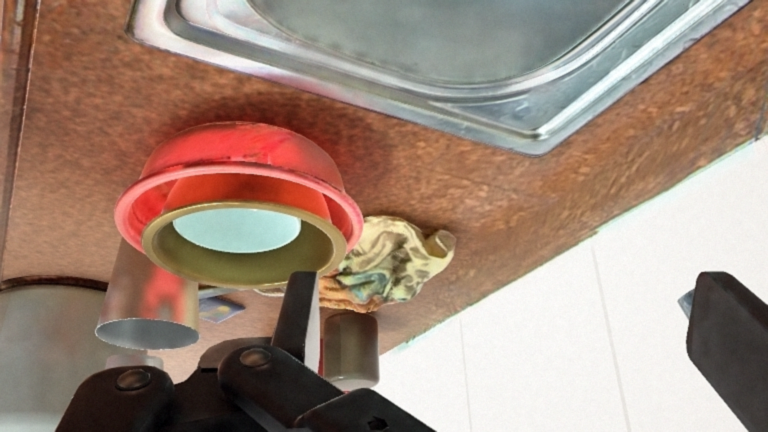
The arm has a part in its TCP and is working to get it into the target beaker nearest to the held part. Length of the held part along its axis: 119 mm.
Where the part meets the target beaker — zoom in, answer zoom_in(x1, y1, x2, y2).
zoom_in(50, 222, 260, 432)
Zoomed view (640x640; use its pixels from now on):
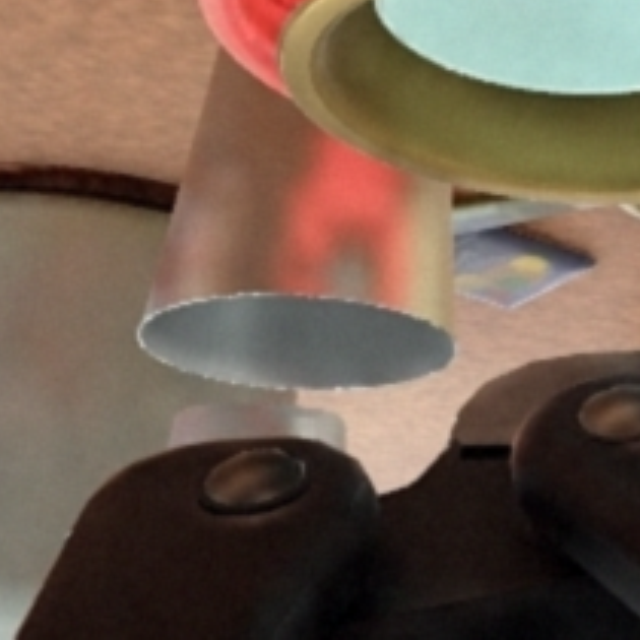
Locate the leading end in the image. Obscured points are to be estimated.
(262, 412)
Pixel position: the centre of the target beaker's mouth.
(300, 345)
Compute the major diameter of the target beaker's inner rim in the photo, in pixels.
314 px
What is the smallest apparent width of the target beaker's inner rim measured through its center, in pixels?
93 px
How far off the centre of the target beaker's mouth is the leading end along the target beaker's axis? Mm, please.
25.6 mm
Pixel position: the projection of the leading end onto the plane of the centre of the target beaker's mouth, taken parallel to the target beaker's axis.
(271, 343)
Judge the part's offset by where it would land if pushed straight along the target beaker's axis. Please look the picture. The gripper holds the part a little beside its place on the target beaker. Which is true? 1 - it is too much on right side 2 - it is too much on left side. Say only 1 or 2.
2
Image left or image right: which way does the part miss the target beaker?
Image left
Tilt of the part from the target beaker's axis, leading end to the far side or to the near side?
Near side
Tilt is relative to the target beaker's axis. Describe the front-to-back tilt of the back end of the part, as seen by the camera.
Leaning away from the camera
